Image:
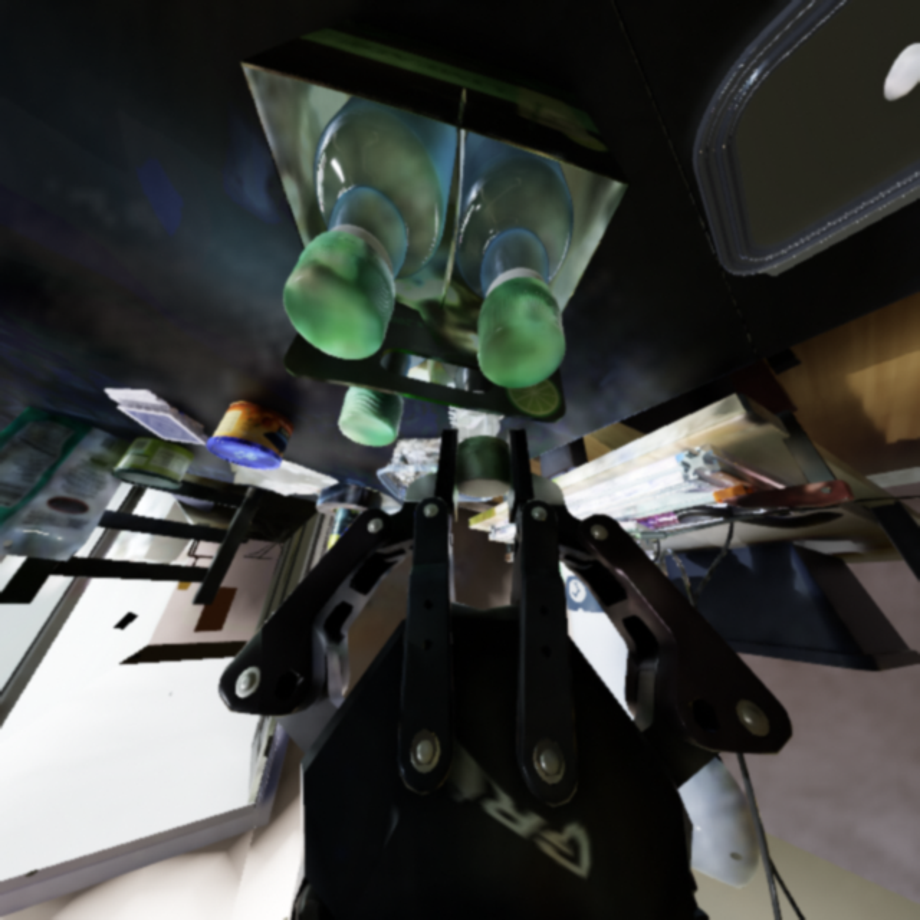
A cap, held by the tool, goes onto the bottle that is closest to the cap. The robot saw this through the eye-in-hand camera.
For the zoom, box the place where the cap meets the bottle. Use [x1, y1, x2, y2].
[400, 380, 550, 530]
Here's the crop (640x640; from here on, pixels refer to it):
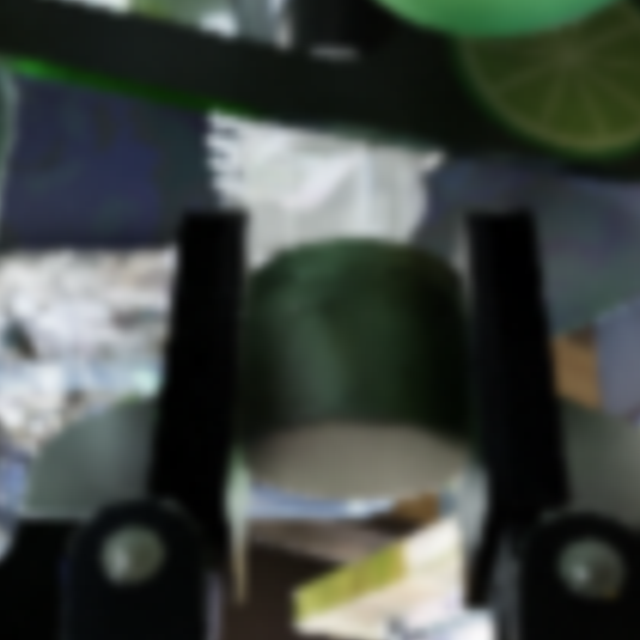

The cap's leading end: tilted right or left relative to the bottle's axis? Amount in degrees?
0°

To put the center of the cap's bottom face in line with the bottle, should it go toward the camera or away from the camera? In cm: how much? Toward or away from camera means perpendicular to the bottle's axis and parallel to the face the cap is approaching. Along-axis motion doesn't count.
Away, 0.17 cm

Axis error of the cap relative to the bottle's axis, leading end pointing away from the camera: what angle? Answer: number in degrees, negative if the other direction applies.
0

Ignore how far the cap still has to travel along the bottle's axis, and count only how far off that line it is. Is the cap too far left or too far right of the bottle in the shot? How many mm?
Right, 3.8 mm

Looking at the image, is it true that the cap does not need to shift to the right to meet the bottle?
Yes
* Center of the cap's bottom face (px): (354, 296)
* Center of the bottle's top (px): (321, 281)
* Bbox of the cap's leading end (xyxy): [243, 236, 468, 347]
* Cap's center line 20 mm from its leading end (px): (353, 464)
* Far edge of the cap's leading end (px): (352, 348)
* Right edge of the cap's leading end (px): (468, 298)
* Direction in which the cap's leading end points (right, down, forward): [0.05, -0.89, 0.46]
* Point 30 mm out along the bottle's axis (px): (315, 533)
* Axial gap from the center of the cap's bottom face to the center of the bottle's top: 0.30 cm
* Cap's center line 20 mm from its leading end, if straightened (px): (353, 464)
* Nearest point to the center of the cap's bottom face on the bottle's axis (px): (320, 304)
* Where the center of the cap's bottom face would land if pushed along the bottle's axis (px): (355, 273)
